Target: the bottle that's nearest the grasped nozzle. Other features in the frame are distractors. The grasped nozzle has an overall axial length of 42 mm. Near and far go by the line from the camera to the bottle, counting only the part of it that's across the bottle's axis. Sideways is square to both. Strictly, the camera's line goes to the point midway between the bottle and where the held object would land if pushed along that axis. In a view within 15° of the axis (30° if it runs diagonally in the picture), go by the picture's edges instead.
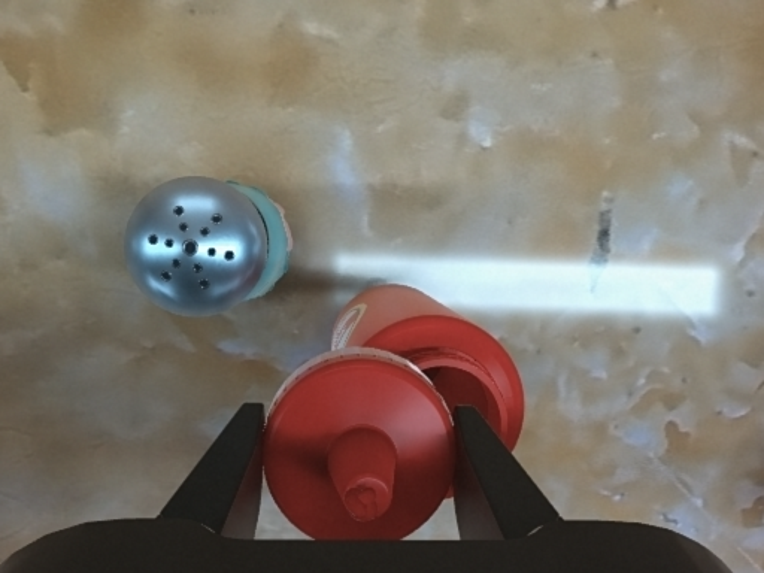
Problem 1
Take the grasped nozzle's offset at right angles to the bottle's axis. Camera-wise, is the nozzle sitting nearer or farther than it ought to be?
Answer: nearer
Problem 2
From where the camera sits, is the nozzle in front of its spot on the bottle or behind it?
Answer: in front
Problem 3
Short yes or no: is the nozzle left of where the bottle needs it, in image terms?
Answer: Yes
